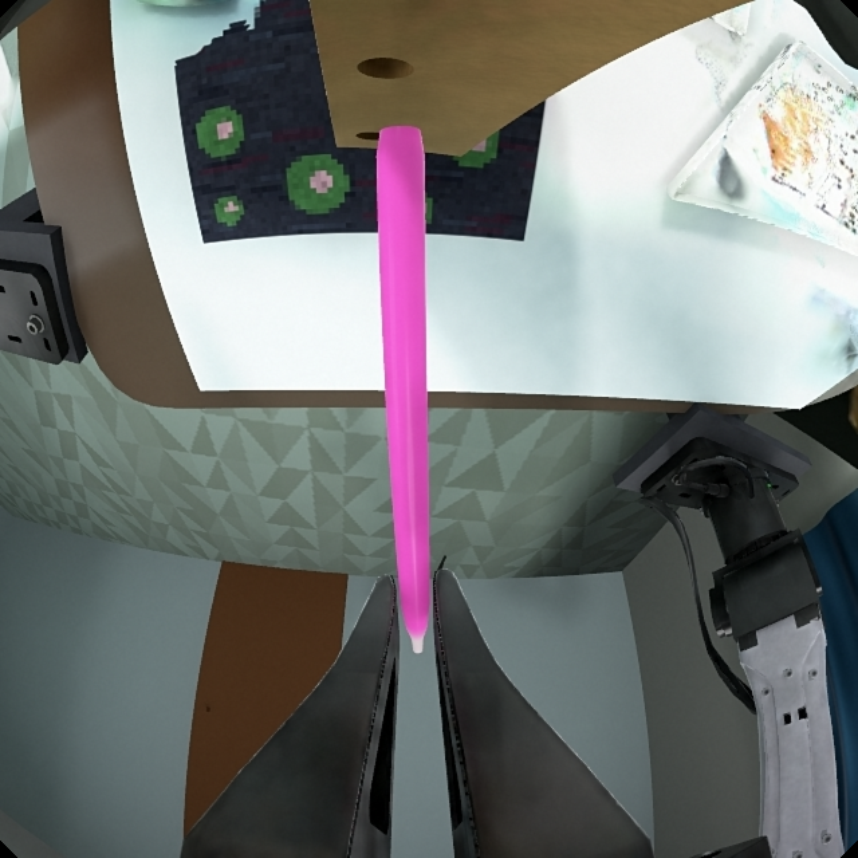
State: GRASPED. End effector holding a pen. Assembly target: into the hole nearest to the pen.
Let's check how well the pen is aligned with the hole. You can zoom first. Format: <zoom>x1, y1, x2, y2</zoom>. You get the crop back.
<zoom>270, 0, 560, 290</zoom>
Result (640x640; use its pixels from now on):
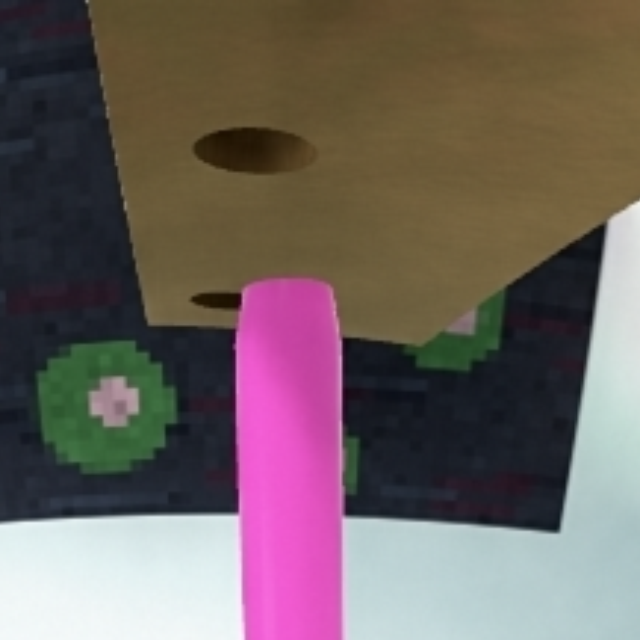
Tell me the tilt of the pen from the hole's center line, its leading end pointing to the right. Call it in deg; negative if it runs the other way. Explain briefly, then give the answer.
Leading end at (287, 289)
20 mm back along its center line: (291, 562)
If it were straight, that would be at (266, 562)
The difference has a component of 25.7 px to the right
At about 14.28 px/mm, that's 25.7 / 14.28 = 1.8 mm
Its tail end leans asin(1.8 / 20) = 5° that way, so its leading end points to the left
Final answer: -5
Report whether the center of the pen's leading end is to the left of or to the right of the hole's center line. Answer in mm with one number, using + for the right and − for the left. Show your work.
Leading end at (287, 289), hole at (255, 152)
Gap along the axis ≈ 11.1 mm
Pushed straight in, it lands at (300, 153)
Its miss has a component of 45.1 px to the right
Scale that way ≈ 14.42 px/mm
Offset = 45.1 / 14.42 = 3.1 mm
Final answer: 3.1
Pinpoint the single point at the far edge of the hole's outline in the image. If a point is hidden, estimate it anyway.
(254, 173)
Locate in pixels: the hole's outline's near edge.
(256, 127)
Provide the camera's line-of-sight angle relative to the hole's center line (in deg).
66
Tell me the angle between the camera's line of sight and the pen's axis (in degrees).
75
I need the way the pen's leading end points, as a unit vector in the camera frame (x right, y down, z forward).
[-0.01, -0.89, -0.46]
